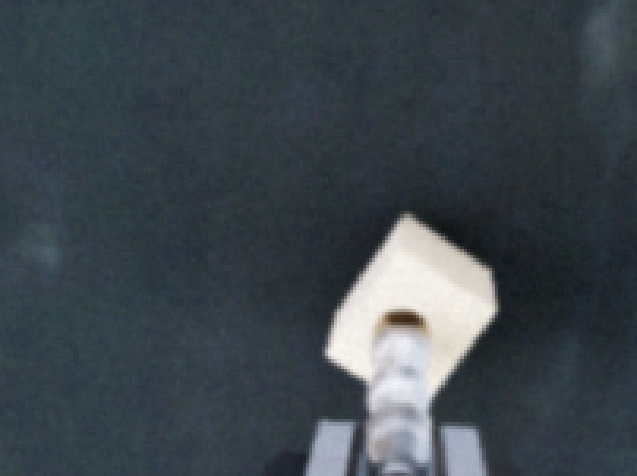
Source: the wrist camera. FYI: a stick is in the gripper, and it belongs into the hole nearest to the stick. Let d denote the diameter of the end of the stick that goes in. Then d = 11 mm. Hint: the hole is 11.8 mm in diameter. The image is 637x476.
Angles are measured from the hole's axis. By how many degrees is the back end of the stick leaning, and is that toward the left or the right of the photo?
2°, toward the right.

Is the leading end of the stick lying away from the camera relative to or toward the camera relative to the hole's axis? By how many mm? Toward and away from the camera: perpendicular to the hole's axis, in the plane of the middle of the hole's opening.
Away, 0.5 mm

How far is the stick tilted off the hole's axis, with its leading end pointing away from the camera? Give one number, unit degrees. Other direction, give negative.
-6

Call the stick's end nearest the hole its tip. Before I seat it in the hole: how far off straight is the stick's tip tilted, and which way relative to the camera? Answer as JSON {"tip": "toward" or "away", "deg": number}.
{"tip": "toward", "deg": 6}

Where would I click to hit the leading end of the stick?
(400,349)

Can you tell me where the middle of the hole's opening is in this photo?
(402,338)

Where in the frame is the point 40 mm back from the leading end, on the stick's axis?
(396,464)

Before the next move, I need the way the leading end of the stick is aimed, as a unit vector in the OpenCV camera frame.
[0.02, -0.48, 0.88]

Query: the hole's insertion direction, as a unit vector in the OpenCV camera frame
[0.04, -0.38, 0.92]

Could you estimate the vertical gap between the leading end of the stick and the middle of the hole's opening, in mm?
4.6 mm

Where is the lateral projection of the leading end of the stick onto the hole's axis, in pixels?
(401,347)

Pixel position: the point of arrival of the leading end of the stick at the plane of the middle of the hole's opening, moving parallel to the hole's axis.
(401,341)
